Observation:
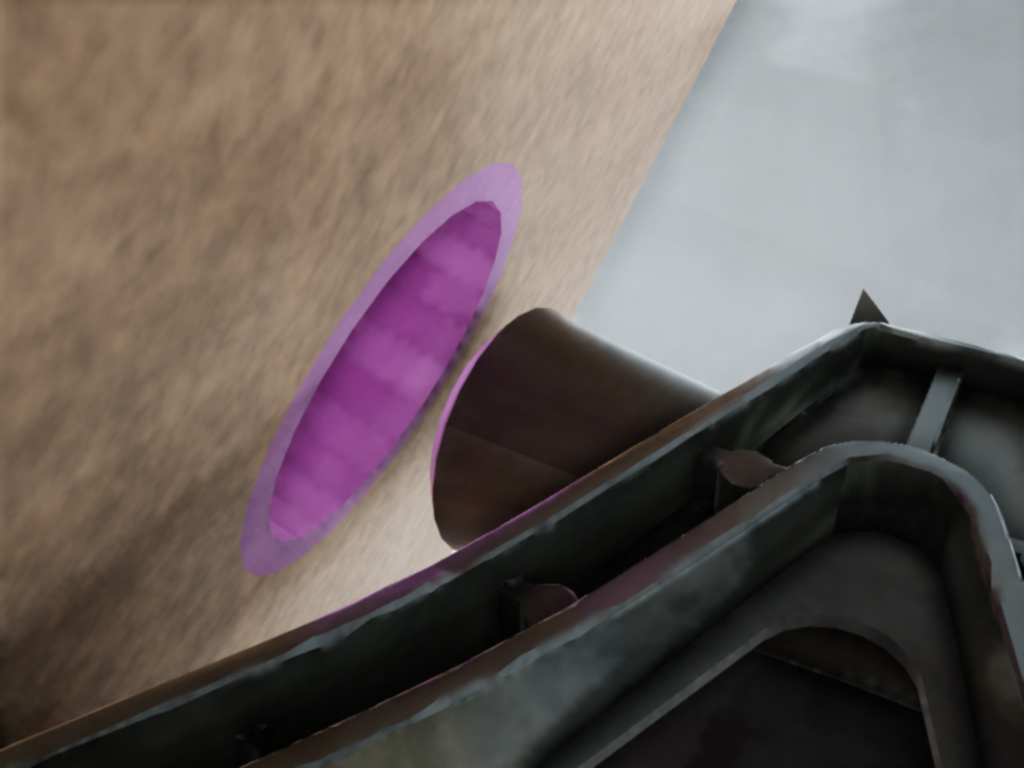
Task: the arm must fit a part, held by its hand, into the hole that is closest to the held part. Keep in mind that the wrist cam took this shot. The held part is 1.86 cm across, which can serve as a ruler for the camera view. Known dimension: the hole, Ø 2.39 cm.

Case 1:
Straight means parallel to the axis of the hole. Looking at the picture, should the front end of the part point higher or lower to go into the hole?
higher
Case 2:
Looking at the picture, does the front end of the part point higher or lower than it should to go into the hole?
lower
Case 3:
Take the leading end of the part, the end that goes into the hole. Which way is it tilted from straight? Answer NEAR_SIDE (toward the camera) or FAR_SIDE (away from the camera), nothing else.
FAR_SIDE
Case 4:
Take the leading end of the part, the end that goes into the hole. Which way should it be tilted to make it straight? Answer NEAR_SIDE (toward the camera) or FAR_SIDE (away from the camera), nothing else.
NEAR_SIDE
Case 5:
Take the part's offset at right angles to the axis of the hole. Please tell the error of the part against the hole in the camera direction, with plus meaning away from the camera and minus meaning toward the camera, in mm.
+15.3 mm
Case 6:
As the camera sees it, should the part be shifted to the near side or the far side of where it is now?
the near side
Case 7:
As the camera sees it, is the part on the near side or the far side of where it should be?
the far side
